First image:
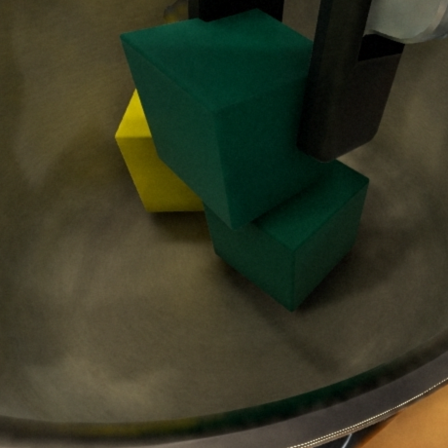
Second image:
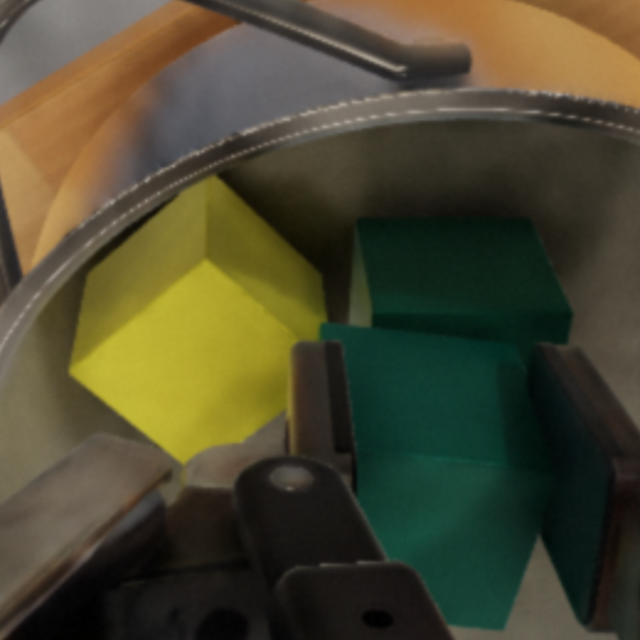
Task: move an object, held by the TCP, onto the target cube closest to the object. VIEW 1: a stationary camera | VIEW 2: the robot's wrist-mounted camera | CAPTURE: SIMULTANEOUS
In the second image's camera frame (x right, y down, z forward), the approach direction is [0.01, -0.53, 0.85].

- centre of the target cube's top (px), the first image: (288, 180)
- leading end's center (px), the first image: (249, 164)
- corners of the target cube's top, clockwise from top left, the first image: (194, 182), (284, 126), (371, 178), (293, 252)
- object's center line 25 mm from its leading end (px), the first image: (240, 69)
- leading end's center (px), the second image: (398, 410)
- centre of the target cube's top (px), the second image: (463, 392)
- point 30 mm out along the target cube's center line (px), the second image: (502, 531)
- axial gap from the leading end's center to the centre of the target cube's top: 1 mm
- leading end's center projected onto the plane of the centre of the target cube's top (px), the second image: (397, 407)
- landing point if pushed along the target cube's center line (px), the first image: (249, 166)

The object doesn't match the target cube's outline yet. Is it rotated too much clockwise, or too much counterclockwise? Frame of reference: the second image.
It's rotated too much clockwise.

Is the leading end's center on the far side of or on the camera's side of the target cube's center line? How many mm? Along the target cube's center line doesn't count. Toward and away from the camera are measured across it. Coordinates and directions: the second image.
0 mm

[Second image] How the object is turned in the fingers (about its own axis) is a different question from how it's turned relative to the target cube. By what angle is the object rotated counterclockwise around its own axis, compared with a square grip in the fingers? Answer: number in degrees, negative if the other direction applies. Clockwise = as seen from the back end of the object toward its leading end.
-5

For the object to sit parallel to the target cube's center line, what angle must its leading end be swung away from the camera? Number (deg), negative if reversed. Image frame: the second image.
-1

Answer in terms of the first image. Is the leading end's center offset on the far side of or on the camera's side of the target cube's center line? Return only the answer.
far side

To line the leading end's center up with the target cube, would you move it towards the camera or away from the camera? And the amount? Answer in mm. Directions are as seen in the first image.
towards, 5 mm
